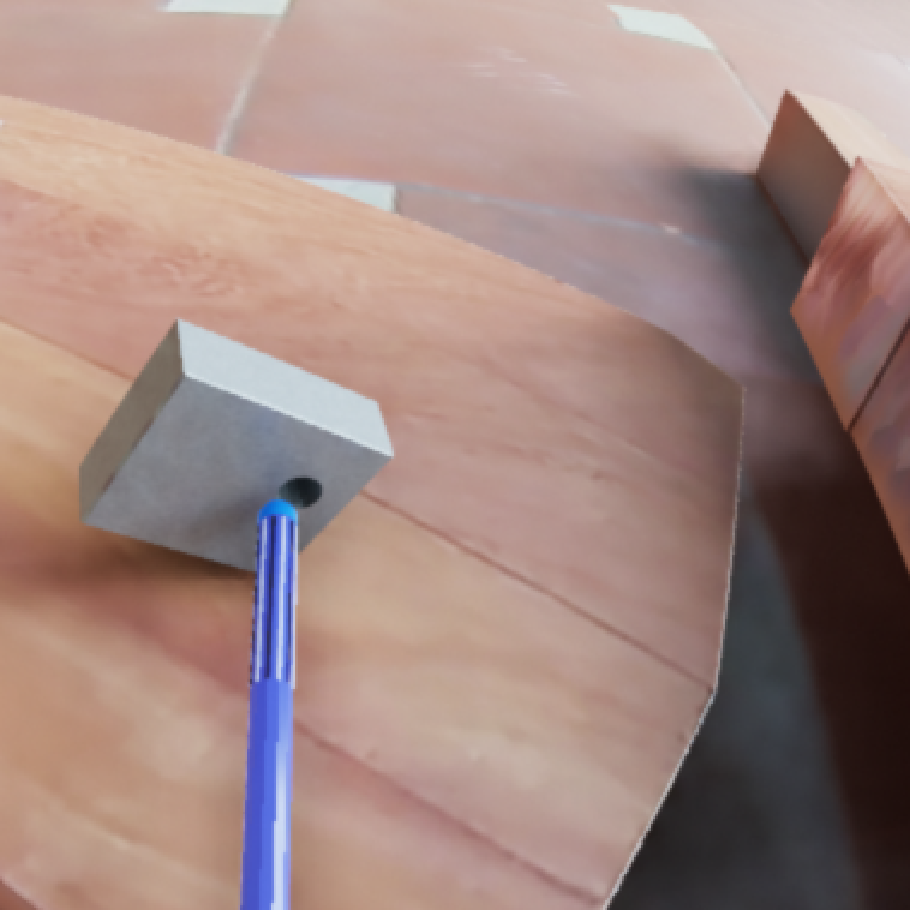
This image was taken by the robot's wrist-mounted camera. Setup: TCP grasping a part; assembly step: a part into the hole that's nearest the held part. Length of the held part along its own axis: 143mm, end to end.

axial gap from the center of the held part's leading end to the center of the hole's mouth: 3.5 mm
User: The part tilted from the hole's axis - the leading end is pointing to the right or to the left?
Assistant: right
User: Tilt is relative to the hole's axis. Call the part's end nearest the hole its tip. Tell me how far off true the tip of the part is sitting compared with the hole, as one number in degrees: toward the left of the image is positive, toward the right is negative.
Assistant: -10°
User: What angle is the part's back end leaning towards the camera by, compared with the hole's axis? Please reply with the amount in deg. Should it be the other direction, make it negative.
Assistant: 3
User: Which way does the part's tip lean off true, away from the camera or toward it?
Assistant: Away
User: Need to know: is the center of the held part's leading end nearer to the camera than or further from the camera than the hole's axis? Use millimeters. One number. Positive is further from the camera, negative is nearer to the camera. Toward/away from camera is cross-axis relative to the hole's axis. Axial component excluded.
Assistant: -0.9
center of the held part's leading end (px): (277, 509)
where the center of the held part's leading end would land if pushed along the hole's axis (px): (275, 495)
